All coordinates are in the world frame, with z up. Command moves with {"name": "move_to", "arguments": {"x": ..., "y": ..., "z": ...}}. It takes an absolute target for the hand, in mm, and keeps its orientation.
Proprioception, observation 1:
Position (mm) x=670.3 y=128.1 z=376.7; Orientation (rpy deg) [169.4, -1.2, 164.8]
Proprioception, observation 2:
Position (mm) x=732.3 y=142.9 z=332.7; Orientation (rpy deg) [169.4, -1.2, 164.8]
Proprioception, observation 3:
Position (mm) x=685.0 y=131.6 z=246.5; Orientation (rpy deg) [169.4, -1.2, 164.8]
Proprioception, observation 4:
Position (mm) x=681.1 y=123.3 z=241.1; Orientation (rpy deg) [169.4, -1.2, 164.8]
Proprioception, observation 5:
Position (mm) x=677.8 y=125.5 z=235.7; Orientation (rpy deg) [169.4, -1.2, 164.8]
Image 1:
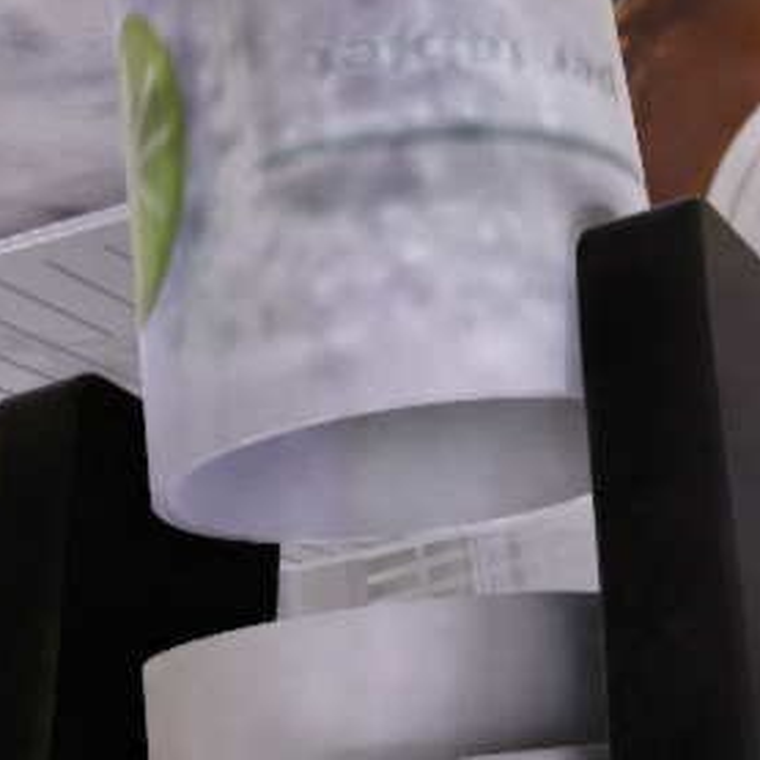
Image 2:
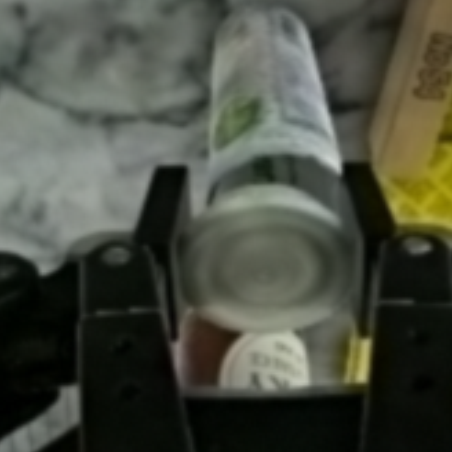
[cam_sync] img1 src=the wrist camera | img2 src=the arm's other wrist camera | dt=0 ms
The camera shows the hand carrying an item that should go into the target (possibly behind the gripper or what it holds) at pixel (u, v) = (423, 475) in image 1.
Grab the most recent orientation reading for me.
[169.4, -1.2, 164.8]
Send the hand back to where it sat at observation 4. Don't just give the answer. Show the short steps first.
Now at x=677.8 y=125.5 z=235.7
Move by x=3.3 y=-2.2 z=5.4
x: 677.8 + 3.3 = 681.1
y: 125.5 - 2.2 = 123.3
z: 235.7 + 5.4 = 241.1
Answer: {"name": "move_to", "arguments": {"x": 681.1, "y": 123.3, "z": 241.1}}
